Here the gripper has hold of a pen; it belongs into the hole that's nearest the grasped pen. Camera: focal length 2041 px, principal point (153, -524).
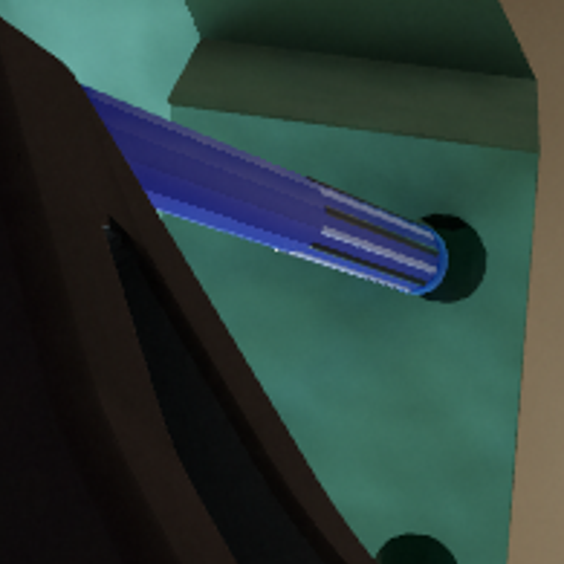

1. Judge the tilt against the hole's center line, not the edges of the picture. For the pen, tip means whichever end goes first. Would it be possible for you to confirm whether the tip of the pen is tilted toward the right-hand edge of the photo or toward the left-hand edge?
It is tilted toward the right-hand edge.
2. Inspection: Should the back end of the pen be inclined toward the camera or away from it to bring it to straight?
The back end should be inclined 25° away from the camera.
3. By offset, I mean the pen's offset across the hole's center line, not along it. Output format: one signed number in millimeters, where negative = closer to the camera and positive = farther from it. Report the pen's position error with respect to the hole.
-0.7
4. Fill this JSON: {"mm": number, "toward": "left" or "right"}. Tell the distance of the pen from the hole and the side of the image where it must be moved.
{"mm": 2.1, "toward": "right"}
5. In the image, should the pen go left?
No
